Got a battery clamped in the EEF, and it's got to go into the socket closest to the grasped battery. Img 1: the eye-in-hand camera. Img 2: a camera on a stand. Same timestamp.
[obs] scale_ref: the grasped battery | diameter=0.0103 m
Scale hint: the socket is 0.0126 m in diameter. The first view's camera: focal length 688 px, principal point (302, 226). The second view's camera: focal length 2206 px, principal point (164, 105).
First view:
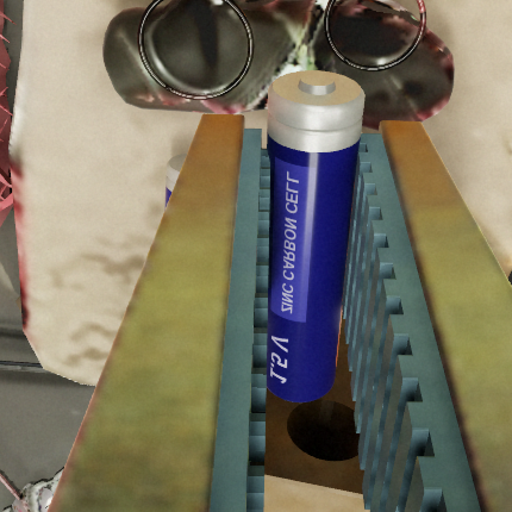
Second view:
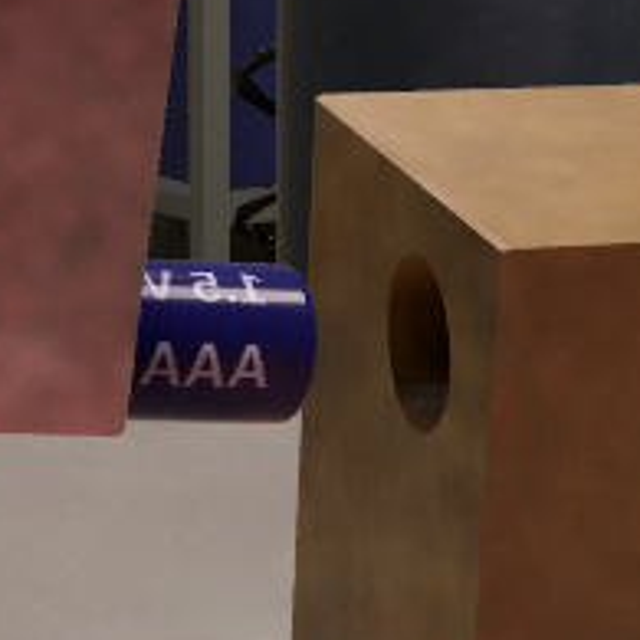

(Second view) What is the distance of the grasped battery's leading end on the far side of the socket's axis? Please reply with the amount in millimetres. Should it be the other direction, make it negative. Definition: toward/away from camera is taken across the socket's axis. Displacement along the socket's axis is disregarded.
-6

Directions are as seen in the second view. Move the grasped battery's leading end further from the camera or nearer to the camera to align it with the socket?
Further

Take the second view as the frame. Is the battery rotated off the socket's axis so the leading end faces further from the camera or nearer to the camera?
Further

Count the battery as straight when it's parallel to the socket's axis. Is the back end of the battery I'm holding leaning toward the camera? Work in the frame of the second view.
Yes.
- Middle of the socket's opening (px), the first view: (327, 428)
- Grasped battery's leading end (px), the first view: (298, 376)
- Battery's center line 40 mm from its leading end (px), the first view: (314, 117)
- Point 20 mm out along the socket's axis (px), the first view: (351, 322)
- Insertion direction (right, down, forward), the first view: [-0.14, 0.87, 0.47]
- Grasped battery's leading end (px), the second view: (289, 344)
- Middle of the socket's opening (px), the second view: (417, 343)
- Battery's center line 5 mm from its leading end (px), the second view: (218, 341)
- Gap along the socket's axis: 11 mm
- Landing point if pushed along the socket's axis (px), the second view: (449, 334)
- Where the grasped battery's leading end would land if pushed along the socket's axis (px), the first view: (288, 434)
